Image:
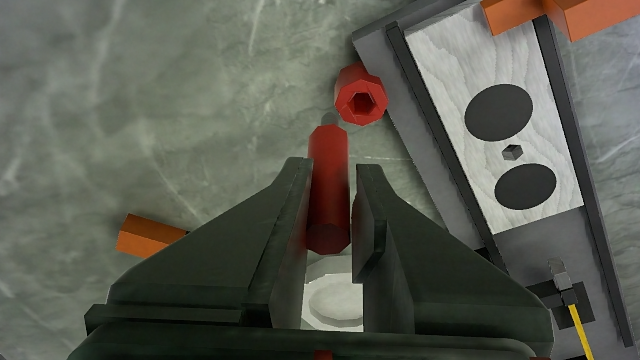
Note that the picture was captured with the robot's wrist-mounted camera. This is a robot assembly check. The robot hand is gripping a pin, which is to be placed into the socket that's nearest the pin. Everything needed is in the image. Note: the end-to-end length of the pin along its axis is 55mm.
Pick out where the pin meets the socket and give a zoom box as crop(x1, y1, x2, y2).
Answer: crop(260, 30, 410, 180)
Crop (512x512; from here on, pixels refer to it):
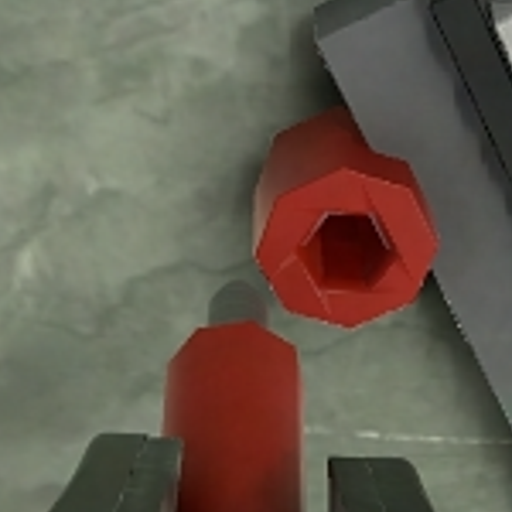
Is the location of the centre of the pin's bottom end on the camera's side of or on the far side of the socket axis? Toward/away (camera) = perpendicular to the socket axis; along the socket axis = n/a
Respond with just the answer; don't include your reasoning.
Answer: Camera's side
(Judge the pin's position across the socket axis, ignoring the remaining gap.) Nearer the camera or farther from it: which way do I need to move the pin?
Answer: Farther from it.
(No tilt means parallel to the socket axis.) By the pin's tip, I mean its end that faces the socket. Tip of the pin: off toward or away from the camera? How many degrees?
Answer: Toward, 4°
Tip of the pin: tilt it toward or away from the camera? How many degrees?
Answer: Away, 4°
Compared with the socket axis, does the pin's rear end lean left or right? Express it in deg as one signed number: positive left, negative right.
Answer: 0
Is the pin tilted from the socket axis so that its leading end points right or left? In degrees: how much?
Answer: 0 degrees
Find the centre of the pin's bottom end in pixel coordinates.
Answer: (238, 293)
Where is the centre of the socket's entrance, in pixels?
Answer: (346, 251)
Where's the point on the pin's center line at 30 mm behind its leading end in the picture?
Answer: (232, 496)
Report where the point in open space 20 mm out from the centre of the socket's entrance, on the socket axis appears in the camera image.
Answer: (353, 356)
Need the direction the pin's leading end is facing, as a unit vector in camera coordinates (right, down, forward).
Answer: [0.03, -0.67, 0.74]
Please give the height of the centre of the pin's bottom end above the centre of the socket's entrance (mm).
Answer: 13.0 mm
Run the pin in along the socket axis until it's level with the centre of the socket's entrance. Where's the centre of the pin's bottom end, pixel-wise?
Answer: (240, 228)
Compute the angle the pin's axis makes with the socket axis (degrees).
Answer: 4 degrees
